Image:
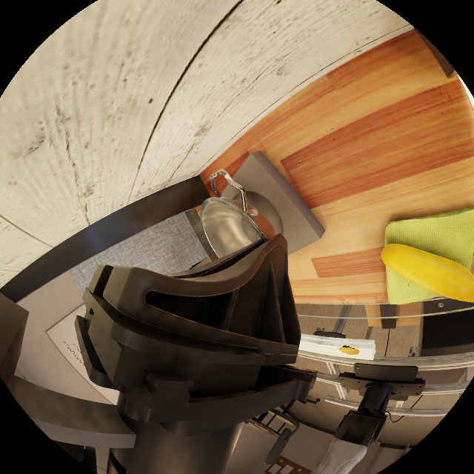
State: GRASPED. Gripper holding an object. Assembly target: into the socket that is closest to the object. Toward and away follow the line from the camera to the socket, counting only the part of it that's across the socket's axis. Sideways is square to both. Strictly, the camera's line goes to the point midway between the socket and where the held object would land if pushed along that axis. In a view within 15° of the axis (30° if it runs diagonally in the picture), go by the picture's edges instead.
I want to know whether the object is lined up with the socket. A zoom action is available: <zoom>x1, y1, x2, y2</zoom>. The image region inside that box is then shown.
<zoom>200, 130, 410, 340</zoom>
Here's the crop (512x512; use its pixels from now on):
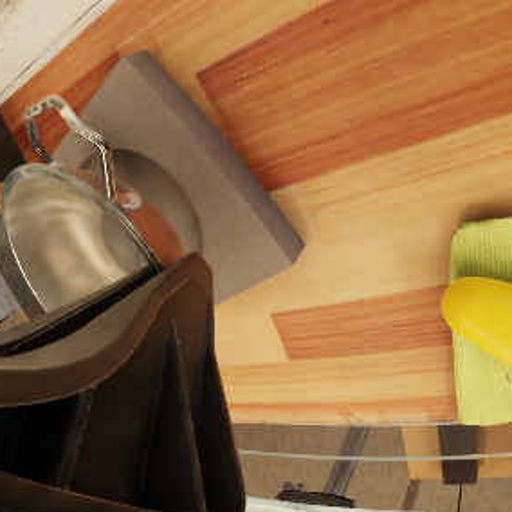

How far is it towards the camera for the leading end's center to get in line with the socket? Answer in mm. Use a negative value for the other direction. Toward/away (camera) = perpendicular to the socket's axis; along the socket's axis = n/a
-28.7

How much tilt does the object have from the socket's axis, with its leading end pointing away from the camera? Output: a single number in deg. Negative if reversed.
-10

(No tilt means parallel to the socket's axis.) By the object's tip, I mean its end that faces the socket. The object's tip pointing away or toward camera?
toward

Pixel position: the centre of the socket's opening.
x=130, y=226

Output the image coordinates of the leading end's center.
x=135, y=246

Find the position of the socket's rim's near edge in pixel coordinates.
x=181, y=186

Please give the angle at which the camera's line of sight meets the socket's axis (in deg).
46°

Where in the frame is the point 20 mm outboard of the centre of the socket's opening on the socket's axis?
x=105, y=244

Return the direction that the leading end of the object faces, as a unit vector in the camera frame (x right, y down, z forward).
[0.71, -0.53, 0.47]

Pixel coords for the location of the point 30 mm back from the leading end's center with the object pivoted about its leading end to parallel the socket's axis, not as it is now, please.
x=86, y=285

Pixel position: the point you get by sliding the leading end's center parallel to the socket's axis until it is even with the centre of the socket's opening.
x=177, y=213

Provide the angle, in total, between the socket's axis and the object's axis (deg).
10°
